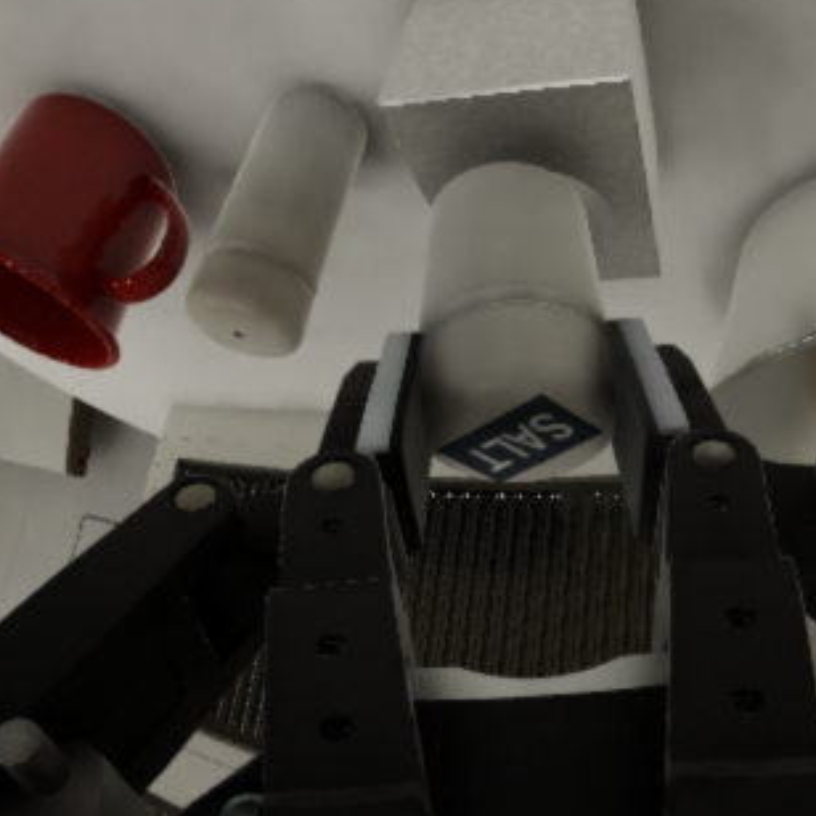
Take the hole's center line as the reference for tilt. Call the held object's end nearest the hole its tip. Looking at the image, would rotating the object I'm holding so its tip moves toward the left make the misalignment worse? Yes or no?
Yes

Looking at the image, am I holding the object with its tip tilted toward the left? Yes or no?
Yes

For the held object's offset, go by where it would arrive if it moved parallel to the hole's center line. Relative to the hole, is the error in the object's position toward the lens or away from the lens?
Toward the lens

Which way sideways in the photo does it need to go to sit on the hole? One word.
right

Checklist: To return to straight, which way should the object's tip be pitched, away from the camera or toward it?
The tip should be pitched 14° toward the camera.
